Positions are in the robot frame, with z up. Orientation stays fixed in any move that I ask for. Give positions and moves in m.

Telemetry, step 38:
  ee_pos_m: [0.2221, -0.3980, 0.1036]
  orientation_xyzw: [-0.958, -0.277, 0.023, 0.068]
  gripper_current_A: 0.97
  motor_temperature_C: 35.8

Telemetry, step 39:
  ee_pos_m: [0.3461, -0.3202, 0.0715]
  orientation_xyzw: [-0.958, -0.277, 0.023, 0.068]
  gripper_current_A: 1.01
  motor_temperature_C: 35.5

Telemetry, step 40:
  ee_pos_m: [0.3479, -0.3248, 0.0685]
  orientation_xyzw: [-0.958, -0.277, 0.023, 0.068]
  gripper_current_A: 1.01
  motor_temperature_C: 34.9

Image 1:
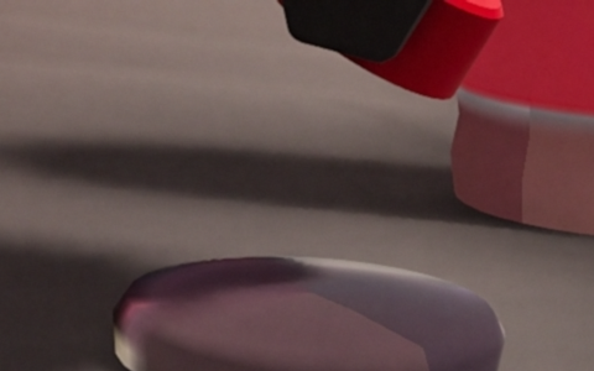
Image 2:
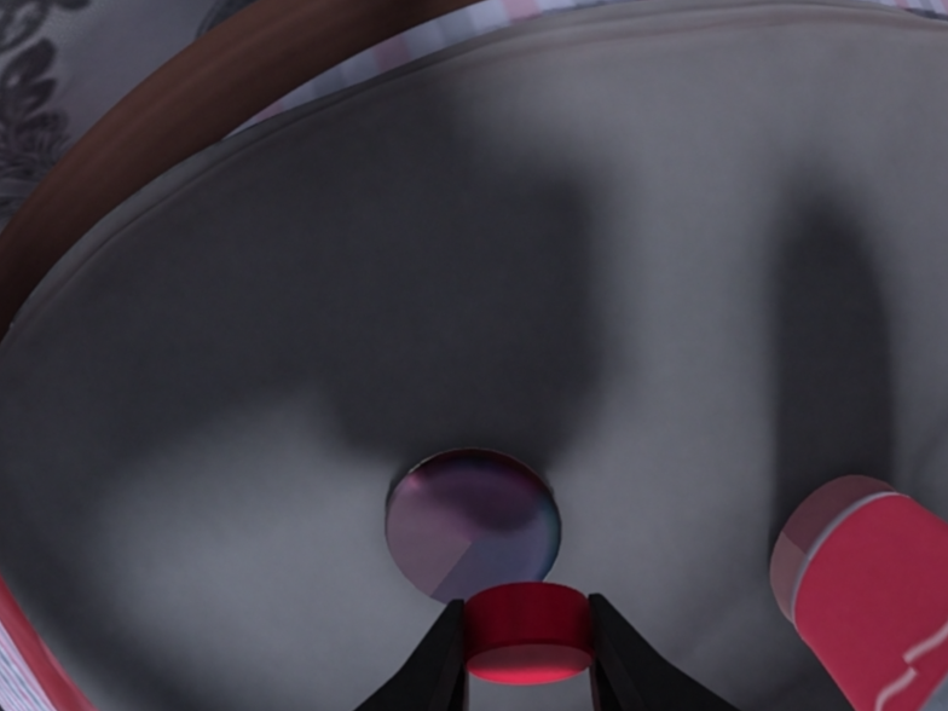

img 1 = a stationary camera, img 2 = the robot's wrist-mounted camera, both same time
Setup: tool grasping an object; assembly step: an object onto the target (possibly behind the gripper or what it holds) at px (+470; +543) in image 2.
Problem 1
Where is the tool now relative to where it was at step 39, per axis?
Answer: [0.0018, -0.0046, -0.0030]
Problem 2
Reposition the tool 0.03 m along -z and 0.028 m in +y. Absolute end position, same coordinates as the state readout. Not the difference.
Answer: [0.3479, -0.2968, 0.0385]
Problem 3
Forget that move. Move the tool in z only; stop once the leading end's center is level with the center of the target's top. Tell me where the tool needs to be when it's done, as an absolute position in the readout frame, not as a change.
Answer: [0.3479, -0.3248, 0.0351]
